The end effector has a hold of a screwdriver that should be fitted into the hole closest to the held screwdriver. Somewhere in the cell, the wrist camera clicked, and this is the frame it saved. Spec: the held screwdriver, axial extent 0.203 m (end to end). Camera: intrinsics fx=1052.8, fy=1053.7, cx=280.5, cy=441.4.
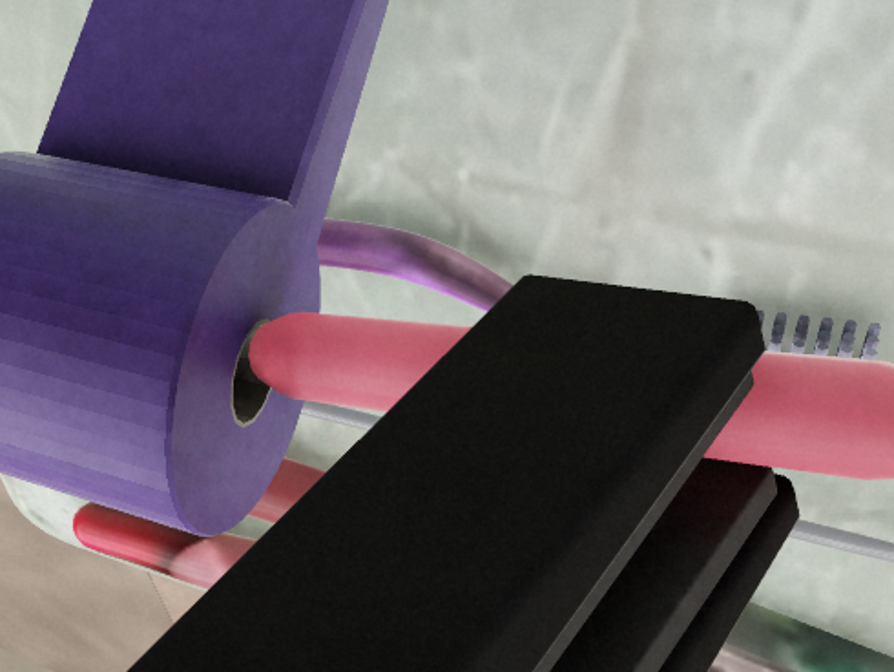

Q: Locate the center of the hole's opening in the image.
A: [255, 373]
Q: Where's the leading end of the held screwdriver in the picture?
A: [269, 351]
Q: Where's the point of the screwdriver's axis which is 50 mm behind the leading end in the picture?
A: [683, 406]
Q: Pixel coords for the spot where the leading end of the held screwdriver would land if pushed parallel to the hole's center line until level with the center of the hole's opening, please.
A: [258, 349]
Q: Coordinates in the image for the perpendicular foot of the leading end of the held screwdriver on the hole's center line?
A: [266, 375]
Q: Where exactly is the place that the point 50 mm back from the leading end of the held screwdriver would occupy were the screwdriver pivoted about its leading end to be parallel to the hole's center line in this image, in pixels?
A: [713, 459]
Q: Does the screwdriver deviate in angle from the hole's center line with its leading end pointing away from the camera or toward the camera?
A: away
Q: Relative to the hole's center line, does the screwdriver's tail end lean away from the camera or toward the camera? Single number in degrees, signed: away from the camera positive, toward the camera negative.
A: -23.3
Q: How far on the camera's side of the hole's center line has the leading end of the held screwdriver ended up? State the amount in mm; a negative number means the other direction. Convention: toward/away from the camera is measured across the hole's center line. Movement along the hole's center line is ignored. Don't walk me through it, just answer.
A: 0.7
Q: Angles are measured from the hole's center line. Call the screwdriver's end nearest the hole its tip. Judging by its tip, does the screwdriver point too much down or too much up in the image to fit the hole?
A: down
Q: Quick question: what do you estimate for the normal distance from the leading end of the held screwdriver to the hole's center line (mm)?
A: 2.9 mm
